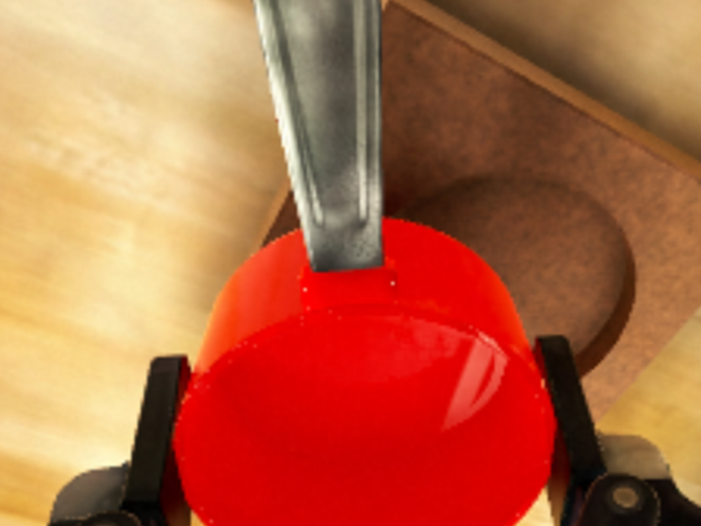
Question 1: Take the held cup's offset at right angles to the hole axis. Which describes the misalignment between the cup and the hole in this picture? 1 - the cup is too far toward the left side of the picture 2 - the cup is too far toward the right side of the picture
1
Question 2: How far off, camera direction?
7 mm too close to the camera.
